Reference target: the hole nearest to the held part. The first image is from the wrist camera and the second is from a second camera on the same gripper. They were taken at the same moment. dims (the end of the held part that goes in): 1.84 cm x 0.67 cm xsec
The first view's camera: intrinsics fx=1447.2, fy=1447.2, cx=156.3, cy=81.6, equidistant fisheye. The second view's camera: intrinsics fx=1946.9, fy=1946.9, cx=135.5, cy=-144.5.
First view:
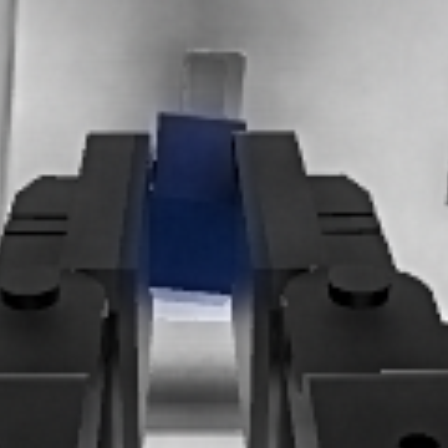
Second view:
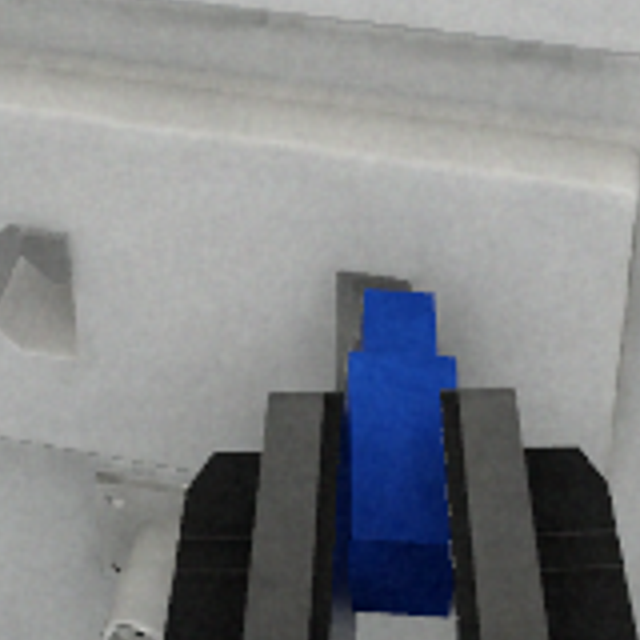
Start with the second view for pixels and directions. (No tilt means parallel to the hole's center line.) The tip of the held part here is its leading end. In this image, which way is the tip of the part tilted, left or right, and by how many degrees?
Left, 10 degrees
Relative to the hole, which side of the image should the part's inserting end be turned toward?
Right
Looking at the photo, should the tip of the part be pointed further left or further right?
It should be pointed further right.
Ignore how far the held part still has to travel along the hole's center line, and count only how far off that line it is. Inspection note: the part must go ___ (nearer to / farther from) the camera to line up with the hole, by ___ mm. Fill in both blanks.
Farther from, 6.3 mm
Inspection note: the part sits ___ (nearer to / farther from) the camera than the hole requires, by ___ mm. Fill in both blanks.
Nearer to, 6.3 mm
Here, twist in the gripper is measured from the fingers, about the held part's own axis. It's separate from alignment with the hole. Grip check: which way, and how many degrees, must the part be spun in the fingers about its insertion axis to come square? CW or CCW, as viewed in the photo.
CCW 7°
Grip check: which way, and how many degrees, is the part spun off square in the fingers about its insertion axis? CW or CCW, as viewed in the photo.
CW 7°
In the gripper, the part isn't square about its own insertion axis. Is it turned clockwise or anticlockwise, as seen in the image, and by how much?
clockwise, 7°
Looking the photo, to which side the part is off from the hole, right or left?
Right
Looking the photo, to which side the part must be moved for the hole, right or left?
Left
